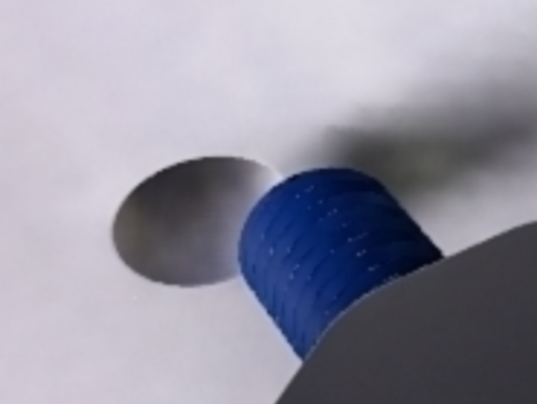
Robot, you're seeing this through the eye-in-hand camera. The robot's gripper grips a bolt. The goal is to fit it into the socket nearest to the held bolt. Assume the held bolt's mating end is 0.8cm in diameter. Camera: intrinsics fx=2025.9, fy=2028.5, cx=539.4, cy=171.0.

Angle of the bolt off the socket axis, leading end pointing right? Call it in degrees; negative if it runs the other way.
-12

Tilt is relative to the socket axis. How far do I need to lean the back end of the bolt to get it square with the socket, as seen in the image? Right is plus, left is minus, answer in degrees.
-12°

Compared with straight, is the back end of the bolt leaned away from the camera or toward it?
Toward the camera

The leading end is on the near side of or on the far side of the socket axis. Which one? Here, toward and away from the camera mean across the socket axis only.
near side

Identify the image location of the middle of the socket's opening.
(206, 224)

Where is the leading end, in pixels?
(316, 235)

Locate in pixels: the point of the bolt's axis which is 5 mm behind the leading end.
(354, 284)

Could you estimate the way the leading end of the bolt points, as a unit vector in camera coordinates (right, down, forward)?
[-0.45, -0.43, 0.79]

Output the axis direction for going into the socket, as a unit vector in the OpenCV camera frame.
[-0.28, -0.69, 0.67]

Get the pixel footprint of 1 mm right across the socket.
20.3

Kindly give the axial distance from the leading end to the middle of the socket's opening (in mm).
3.7 mm

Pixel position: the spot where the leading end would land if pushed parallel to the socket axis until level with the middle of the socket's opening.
(301, 183)

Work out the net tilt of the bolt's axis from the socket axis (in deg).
19°
